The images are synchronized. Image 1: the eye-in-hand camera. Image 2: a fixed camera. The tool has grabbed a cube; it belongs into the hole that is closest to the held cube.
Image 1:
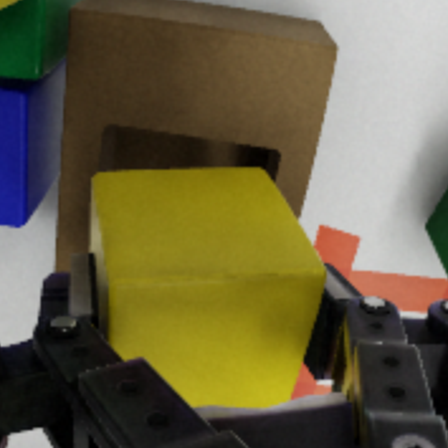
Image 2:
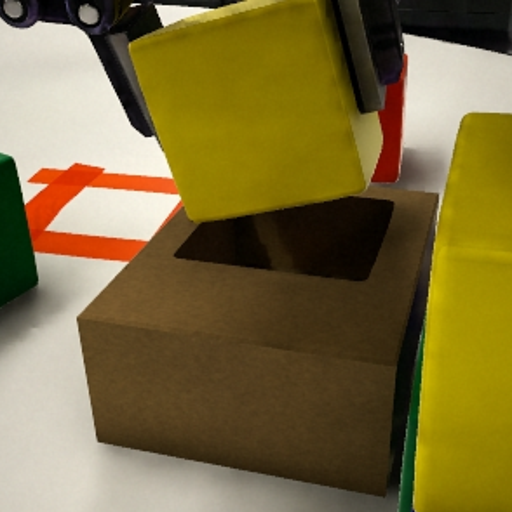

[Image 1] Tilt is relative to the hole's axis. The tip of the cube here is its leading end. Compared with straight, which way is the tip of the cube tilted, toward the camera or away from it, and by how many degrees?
Toward the camera, 1.9°
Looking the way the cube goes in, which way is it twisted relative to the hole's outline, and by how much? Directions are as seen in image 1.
Counterclockwise, 3.9°
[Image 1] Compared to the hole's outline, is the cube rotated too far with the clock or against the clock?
against
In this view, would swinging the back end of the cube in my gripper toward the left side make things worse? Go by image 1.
No
